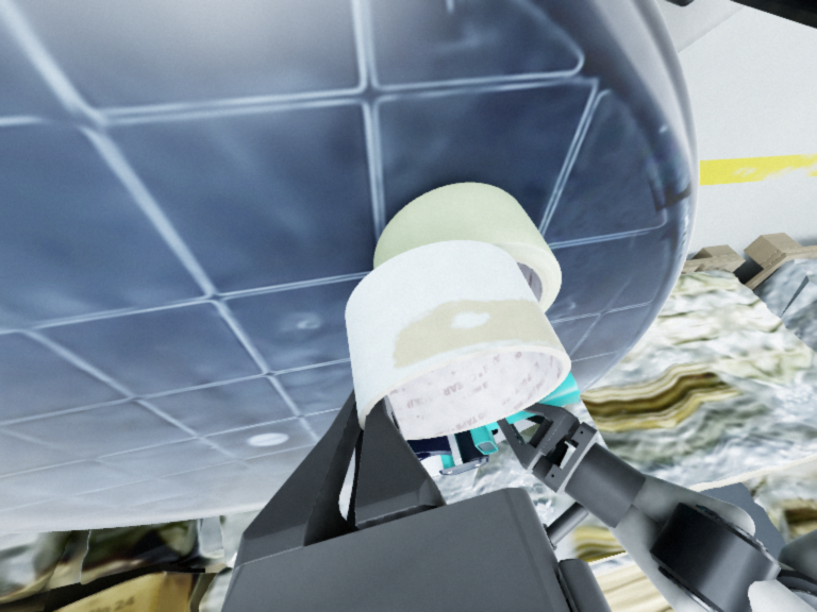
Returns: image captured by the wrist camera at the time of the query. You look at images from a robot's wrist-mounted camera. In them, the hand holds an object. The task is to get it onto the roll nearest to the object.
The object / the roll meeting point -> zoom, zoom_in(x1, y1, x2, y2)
zoom_in(130, 50, 640, 560)
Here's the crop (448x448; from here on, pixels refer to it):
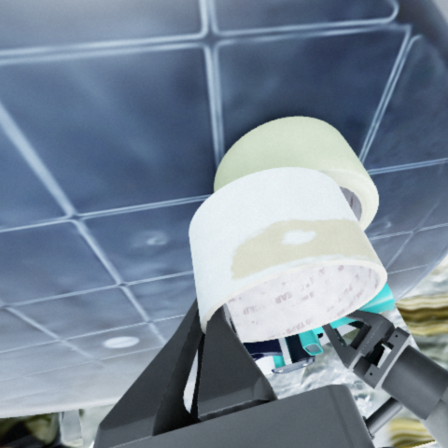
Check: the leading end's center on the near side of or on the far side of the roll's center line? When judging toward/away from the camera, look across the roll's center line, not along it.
Near side
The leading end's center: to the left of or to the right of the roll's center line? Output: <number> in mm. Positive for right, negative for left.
-18.3
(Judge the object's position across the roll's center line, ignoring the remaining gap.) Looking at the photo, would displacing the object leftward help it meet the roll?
No
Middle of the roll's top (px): (302, 230)
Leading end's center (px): (267, 225)
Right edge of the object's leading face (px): (342, 198)
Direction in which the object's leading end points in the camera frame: [-0.21, -0.79, 0.58]
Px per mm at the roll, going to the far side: 0.9
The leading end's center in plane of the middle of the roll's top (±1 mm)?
No
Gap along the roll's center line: 5.1 mm
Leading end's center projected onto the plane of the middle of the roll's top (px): (264, 218)
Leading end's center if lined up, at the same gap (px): (305, 236)
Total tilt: 0.7°
